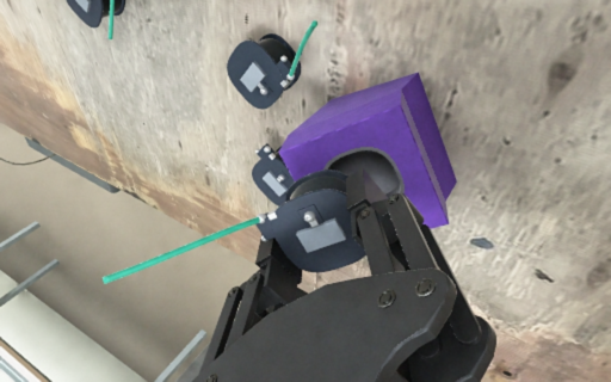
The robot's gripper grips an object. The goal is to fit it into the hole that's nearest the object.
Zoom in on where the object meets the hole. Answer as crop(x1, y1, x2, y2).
crop(200, 80, 430, 310)
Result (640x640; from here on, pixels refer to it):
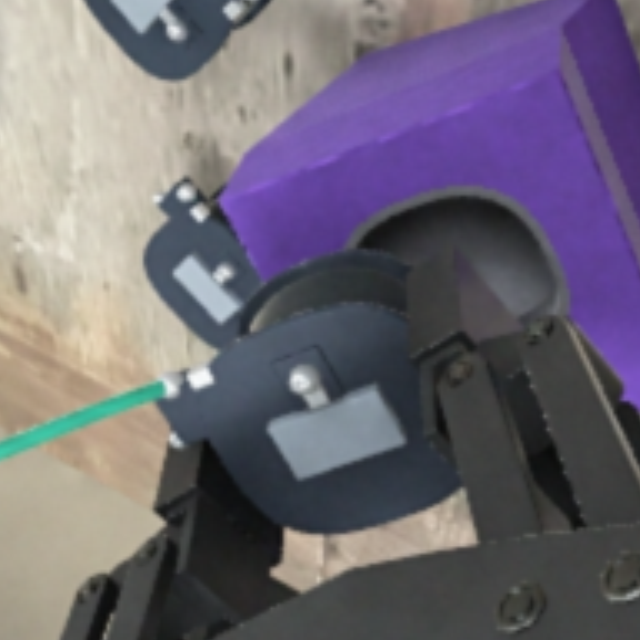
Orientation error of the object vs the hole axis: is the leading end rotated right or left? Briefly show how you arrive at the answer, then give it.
Leading end at (349, 345)
50 mm back along its center line: (316, 571)
If it were straight, that would be at (282, 573)
The difference has a component of 32.8 px right
At about 8.73 px/mm, that's 32.8 / 8.73 = 3.8 mm
Its back end leans asin(3.8 / 50) = 4° that way, so its leading end points left
=> left
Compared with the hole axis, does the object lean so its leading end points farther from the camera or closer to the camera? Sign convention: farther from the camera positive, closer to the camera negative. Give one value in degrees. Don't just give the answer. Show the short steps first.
Leading end at (349, 345)
50 mm back along its center line: (316, 571)
If it were straight, that would be at (282, 573)
The difference has a component of 8.7 px closer to the camera
At about 6.38 px/mm, that's 8.7 / 6.38 = 1.4 mm
Its back end leans asin(1.4 / 50) = 2° that way, so its leading end points farther from the camera
=> 2
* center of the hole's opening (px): (453, 289)
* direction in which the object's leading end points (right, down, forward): [0.12, -0.49, 0.86]
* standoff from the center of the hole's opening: 22.1 mm
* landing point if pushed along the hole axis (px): (370, 275)
